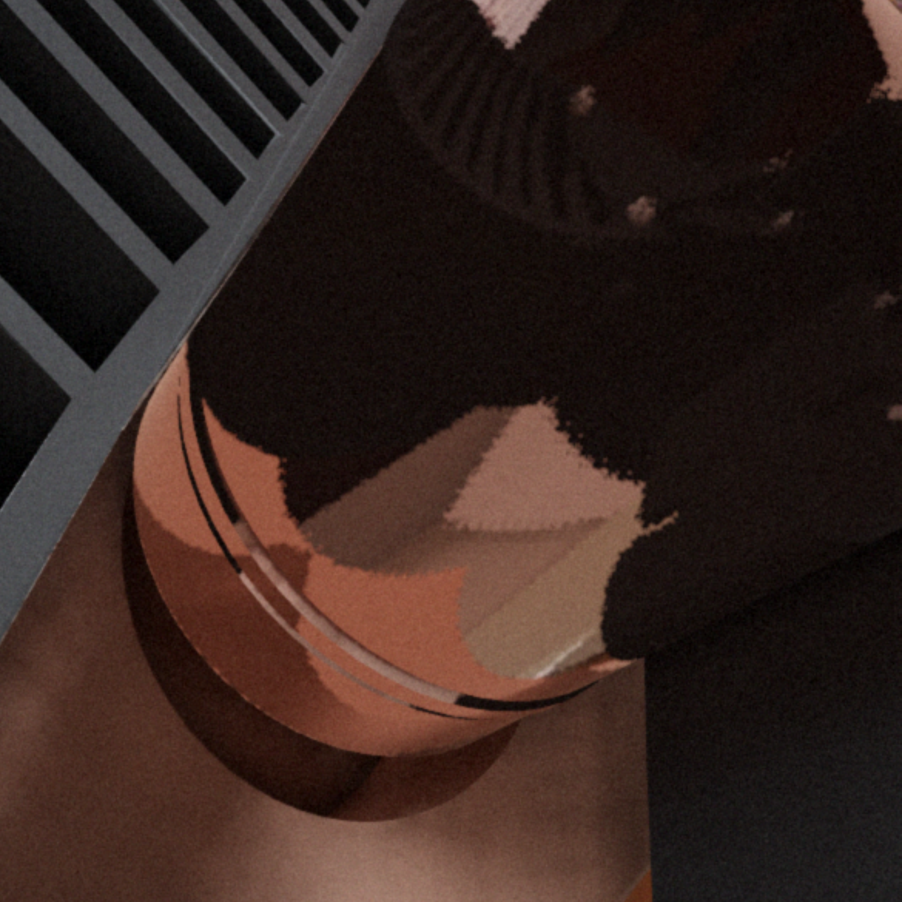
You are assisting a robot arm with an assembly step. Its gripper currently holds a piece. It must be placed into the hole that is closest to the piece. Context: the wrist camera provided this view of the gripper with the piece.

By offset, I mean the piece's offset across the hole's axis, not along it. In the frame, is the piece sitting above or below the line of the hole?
Above
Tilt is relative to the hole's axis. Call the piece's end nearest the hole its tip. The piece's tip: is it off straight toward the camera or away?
Toward, by 4°.
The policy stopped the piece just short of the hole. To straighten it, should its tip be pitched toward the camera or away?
Its tip should be pitched away from the camera.
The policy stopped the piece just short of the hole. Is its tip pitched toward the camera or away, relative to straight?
Its tip is pitched toward the camera.
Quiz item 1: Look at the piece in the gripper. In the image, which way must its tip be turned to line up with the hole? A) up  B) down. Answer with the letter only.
A
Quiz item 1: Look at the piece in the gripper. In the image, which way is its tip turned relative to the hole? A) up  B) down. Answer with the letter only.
B
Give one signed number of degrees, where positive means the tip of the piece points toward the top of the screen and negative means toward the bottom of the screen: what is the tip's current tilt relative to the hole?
-7
